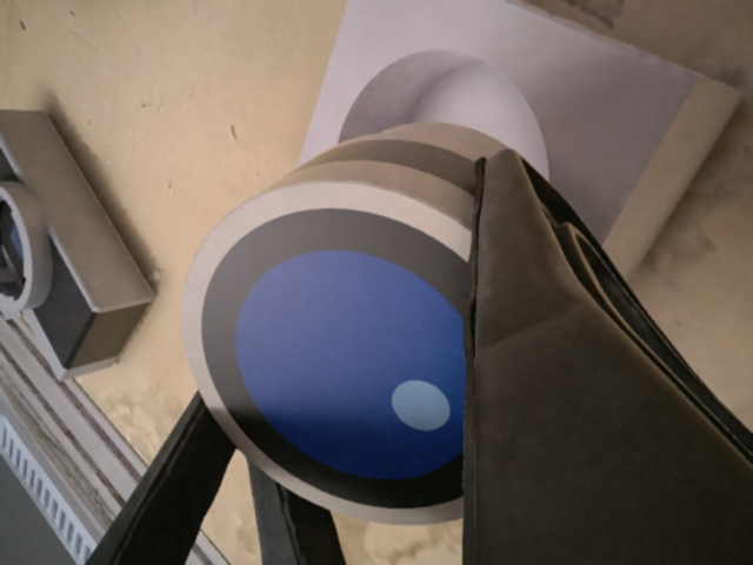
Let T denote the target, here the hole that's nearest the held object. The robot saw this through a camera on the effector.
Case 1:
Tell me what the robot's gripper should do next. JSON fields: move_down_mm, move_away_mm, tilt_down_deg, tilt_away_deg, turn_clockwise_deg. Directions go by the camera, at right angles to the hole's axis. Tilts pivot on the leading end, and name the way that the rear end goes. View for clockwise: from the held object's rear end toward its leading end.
{"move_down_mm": -13.6, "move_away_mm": 14.2, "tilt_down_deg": -16, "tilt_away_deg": 16, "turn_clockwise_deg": 0}
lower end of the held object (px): (434,247)
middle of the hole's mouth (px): (428,183)
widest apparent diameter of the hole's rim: 257 px
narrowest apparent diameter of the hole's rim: 214 px
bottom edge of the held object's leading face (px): (460,354)
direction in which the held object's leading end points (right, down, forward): [0.31, -0.42, 0.85]
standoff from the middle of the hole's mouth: 22.8 mm
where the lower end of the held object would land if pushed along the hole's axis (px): (489,233)
